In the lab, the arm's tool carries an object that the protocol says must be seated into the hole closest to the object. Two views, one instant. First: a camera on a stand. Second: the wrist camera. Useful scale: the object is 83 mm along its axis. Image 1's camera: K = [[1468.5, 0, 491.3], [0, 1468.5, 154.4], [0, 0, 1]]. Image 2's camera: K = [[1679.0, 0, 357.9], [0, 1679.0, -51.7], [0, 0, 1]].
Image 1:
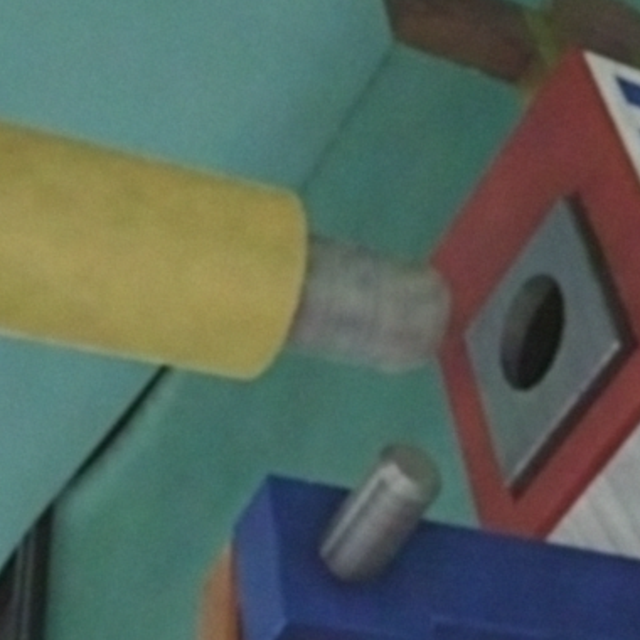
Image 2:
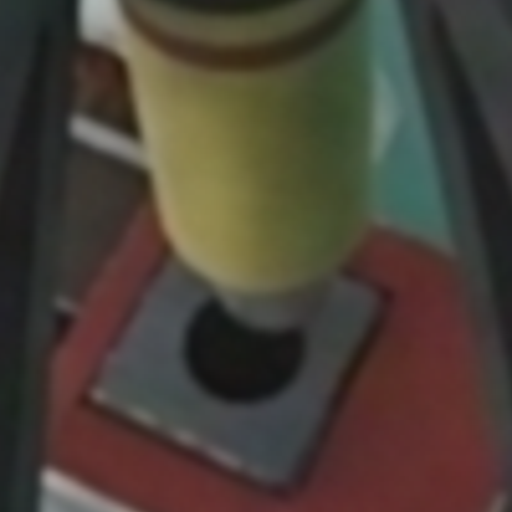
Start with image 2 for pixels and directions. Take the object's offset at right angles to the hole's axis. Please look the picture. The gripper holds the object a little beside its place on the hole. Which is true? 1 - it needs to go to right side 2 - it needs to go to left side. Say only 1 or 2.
2
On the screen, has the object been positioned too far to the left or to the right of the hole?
It has been positioned too far to the right.
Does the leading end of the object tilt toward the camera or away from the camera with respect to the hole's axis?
toward
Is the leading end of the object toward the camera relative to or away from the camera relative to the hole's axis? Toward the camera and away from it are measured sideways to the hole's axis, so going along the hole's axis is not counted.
away
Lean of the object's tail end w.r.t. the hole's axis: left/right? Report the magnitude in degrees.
0 degrees
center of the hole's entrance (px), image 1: [531, 332]
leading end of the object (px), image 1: [427, 319]
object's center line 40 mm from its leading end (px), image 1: [106, 248]
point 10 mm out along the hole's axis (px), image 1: [461, 313]
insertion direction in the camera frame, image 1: [0.85, 0.27, 0.45]
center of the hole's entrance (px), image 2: [244, 344]
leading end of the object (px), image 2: [278, 281]
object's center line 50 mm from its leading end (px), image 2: [250, 39]
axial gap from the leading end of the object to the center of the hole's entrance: 11.8 mm
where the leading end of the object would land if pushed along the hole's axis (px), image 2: [282, 322]
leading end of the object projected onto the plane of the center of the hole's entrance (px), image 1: [508, 340]
